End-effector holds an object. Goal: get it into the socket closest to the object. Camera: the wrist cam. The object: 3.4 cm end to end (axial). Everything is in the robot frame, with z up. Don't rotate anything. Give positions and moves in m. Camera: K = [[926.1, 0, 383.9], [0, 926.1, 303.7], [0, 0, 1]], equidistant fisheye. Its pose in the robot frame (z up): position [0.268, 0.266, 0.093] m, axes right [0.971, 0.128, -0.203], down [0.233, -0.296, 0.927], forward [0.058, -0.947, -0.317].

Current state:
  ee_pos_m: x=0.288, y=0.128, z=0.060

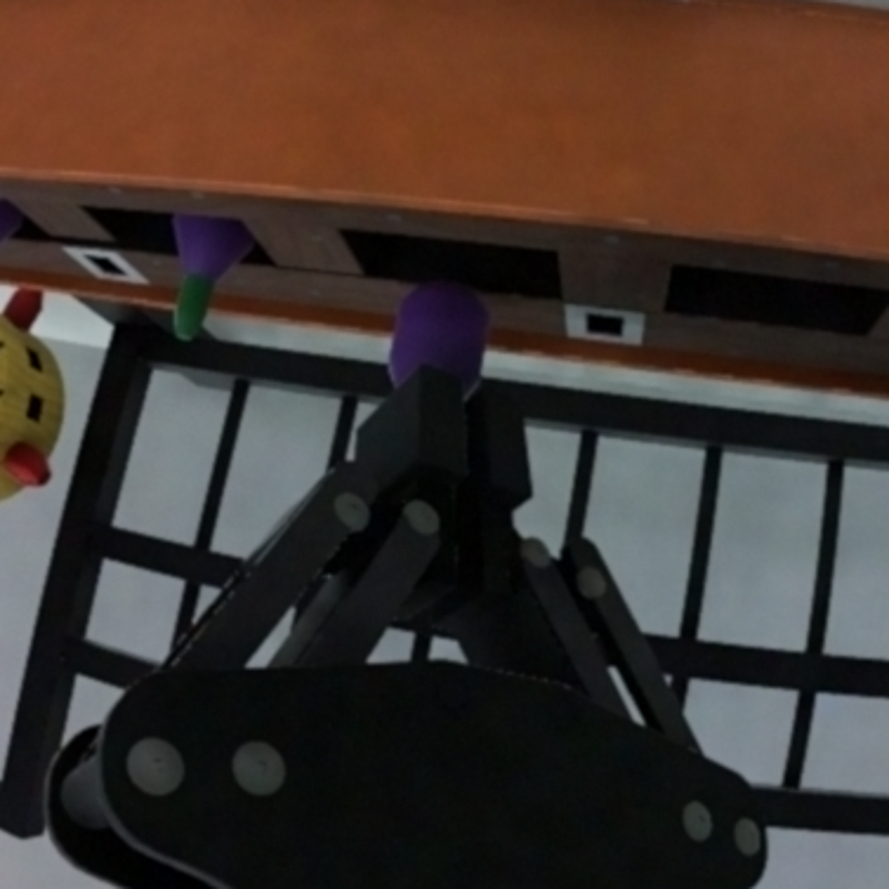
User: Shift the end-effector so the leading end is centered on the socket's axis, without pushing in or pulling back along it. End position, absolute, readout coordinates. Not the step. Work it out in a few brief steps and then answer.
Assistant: Now at x=0.288, y=0.128, z=0.060
Move by x=-0.001, y=0.003, z=0.000
x: 0.288 - 0.001 = 0.287
y: 0.128 + 0.003 = 0.131
z: 0.060 + 0.000 = 0.060
Answer: x=0.287, y=0.131, z=0.060
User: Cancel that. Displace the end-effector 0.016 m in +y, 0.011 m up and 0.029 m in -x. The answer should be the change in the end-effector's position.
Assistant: x=-0.029, y=0.016, z=0.011
